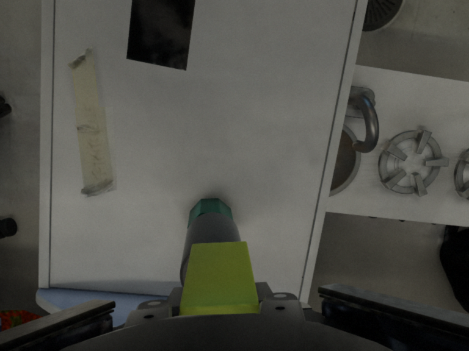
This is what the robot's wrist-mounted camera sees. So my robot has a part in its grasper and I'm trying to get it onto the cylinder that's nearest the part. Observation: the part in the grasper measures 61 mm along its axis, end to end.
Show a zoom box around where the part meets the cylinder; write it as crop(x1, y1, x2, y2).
crop(90, 91, 350, 351)
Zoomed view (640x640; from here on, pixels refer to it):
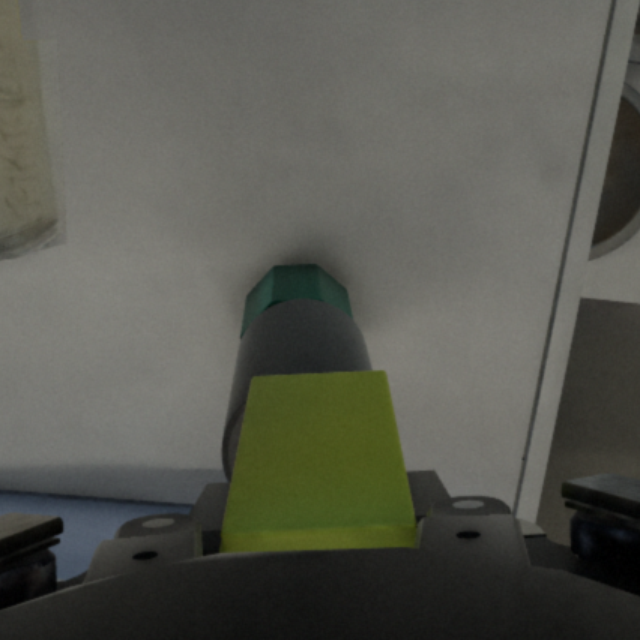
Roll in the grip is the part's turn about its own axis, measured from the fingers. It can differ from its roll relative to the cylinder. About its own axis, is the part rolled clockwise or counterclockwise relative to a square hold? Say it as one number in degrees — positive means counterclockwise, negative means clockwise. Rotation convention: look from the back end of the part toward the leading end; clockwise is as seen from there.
0
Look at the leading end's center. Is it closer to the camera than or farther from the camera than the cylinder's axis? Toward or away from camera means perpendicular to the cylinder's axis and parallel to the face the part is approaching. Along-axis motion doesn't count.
closer
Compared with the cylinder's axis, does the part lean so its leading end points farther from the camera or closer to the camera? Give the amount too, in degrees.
farther, 2°
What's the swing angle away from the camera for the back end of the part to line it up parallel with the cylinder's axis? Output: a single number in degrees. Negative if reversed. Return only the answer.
+2
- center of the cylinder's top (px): (305, 453)
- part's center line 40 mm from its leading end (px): (322, 539)
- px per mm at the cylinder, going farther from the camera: 3.5
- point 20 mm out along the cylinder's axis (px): (307, 496)
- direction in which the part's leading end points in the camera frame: [-0.04, -0.20, 0.98]
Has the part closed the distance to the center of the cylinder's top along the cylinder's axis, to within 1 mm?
no
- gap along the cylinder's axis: 29 mm
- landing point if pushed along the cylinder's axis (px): (317, 380)
